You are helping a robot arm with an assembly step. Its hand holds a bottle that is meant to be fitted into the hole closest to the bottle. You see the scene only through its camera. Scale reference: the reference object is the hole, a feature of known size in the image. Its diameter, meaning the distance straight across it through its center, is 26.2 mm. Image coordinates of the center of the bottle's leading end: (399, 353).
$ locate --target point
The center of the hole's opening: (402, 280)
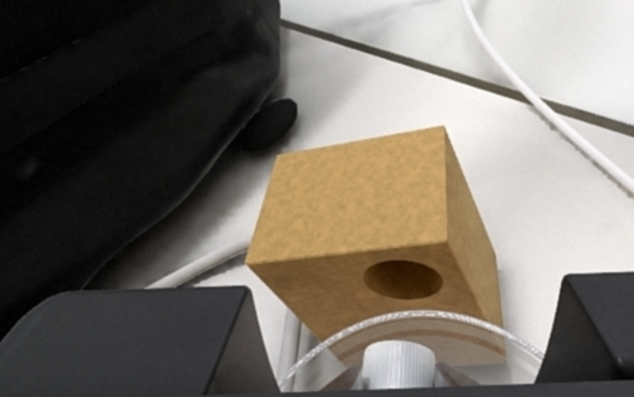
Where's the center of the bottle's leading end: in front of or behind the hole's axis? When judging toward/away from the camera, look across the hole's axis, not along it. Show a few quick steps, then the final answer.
Leading end at (399, 353), hole at (402, 280)
Gap along the axis ≈ 20.9 mm
Pushed straight in, it lands at (403, 283)
Its miss has a component of 2.6 px away from the viewer
Scale that way ≈ 1.49 px/mm
Offset = 2.6 / 1.49 = 1.7 mm
Final answer: behind

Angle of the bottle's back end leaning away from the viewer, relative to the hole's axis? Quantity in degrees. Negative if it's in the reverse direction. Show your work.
If it were straight, the bottle would be seen about 70° from end-on
It's seen about 71° from end-on
Its back end leans 71 - 70 = 1° away from the viewer, so its leading end points toward the viewer
Final answer: 1

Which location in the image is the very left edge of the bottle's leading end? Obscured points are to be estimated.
(364, 350)

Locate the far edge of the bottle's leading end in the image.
(399, 366)

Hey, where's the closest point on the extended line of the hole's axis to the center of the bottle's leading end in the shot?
(399, 351)
